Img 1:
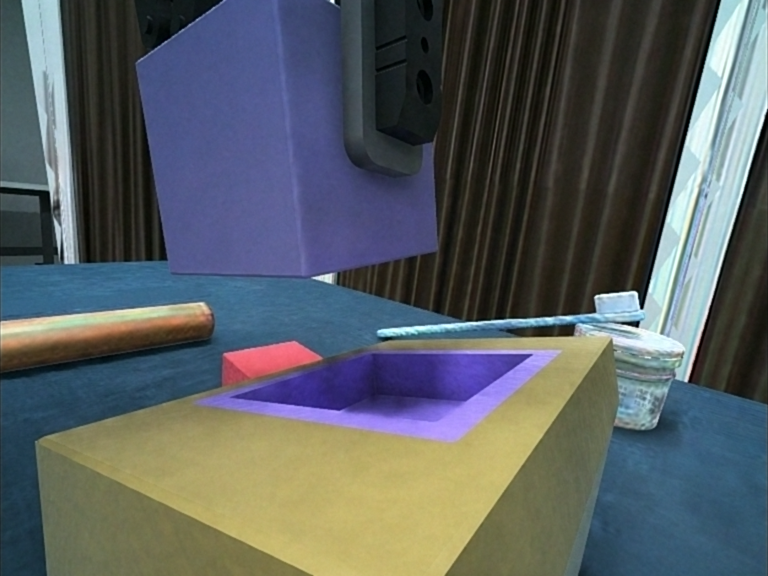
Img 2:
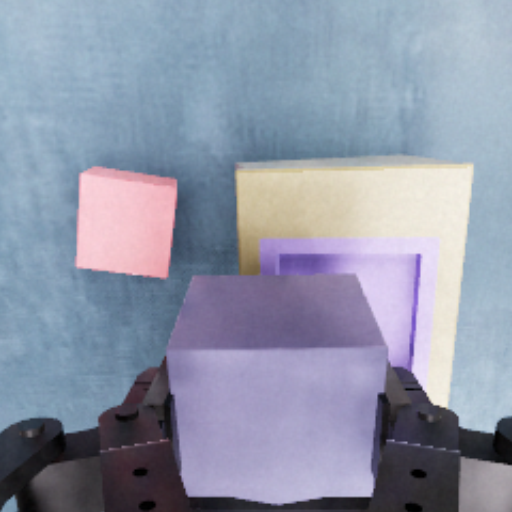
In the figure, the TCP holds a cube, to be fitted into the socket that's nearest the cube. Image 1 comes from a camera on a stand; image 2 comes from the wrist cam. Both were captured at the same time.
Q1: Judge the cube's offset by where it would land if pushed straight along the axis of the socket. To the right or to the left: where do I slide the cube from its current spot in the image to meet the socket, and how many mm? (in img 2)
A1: To the right, 22.2 mm
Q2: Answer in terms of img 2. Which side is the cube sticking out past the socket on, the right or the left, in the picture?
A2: left
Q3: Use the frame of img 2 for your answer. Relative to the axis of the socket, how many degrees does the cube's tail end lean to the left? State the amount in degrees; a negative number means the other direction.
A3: -8
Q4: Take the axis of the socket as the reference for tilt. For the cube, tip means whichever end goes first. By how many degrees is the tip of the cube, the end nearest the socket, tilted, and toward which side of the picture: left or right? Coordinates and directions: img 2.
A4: 8° to the left
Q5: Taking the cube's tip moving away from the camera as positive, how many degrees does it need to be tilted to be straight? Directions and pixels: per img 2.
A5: 6°
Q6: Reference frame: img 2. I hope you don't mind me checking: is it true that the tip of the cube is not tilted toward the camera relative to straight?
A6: No
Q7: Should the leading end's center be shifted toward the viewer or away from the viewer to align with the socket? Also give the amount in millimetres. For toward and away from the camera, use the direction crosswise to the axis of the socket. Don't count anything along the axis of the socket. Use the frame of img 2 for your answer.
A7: 3.5 mm toward
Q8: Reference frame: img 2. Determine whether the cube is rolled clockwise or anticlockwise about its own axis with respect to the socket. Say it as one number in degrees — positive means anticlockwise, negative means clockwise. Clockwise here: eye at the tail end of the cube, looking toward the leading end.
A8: -1
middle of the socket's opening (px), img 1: (390, 374)
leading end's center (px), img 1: (310, 262)
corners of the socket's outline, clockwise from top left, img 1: (228, 397), (371, 353), (534, 354), (435, 422)
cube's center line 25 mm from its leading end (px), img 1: (300, 165)
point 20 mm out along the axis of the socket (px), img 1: (381, 288)
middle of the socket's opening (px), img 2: (344, 323)
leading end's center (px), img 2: (274, 347)
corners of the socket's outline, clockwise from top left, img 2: (275, 253), (421, 253), (410, 389), (276, 383)
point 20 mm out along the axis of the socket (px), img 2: (344, 340)
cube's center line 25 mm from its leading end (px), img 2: (275, 386)
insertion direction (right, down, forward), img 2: [0.17, -0.35, 0.92]
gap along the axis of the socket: 29.0 mm
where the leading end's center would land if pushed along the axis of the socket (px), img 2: (283, 321)
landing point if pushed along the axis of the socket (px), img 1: (322, 371)
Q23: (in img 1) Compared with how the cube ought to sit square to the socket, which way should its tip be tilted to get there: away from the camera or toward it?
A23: Toward it
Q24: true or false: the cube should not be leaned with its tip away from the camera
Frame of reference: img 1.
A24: true
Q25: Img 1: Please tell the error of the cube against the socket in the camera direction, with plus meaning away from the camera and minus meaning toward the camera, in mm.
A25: +15.0 mm
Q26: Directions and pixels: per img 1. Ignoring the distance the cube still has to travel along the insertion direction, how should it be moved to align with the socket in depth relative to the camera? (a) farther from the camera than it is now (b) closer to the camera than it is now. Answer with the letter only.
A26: b
